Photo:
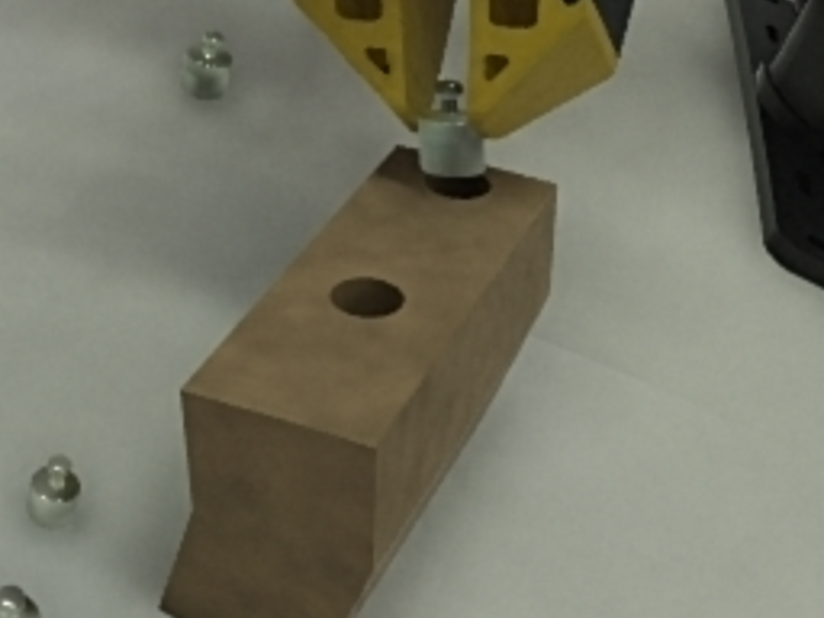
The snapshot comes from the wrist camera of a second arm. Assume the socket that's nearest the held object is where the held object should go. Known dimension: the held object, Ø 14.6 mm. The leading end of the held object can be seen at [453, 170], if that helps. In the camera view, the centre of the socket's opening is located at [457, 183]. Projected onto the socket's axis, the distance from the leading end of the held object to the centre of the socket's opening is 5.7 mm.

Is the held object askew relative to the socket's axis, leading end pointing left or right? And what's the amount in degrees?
3° right

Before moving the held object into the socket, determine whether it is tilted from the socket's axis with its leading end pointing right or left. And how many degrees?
3° right

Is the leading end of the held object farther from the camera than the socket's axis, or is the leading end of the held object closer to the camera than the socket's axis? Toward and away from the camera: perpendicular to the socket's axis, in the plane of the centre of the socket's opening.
Closer

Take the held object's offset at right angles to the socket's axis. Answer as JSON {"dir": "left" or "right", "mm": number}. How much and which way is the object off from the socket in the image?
{"dir": "left", "mm": 1}

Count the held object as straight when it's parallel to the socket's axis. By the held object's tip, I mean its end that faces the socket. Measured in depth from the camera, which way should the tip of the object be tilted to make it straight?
Away from the camera

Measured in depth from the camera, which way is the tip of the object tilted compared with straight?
Toward the camera

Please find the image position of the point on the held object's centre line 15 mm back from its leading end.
[449, 106]

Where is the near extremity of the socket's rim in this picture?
[457, 199]

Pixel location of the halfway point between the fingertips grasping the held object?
[445, 128]

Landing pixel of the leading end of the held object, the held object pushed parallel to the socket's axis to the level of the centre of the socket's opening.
[452, 191]

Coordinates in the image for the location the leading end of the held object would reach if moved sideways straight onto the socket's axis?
[458, 162]

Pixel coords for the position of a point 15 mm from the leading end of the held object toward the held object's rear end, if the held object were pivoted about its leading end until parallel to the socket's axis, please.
[453, 112]
